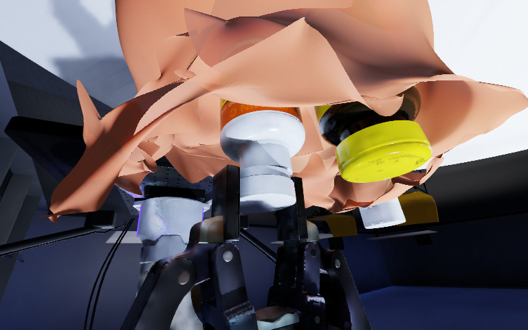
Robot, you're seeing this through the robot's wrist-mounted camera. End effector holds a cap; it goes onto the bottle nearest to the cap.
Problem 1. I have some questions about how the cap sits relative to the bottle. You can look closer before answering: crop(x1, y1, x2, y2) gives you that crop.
crop(190, 110, 320, 240)
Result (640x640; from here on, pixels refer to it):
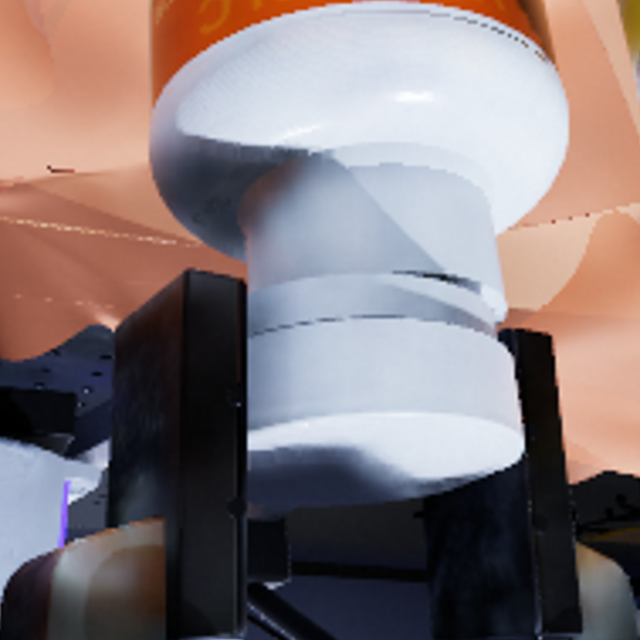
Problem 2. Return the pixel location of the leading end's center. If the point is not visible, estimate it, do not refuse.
[346, 336]
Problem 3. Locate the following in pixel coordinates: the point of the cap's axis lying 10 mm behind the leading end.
[351, 414]
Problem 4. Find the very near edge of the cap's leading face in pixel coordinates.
[337, 274]
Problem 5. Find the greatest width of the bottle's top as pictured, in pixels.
257
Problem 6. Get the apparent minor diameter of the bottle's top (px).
93
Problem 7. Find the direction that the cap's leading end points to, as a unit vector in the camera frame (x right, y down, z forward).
[-0.08, -0.90, 0.42]
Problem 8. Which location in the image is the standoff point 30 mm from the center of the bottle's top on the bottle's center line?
[405, 570]
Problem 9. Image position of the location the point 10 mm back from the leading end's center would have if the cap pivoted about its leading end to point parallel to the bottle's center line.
[353, 414]
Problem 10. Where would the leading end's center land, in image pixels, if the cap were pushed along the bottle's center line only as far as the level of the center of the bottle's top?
[344, 323]
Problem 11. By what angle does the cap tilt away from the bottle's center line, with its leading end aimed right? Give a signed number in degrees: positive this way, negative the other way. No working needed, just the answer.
1.0
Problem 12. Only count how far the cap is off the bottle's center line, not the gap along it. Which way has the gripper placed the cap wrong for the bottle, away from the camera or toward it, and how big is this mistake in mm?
Toward the camera, 1.9 mm.
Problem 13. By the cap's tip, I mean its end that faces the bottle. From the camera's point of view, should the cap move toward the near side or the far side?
Toward the far side.
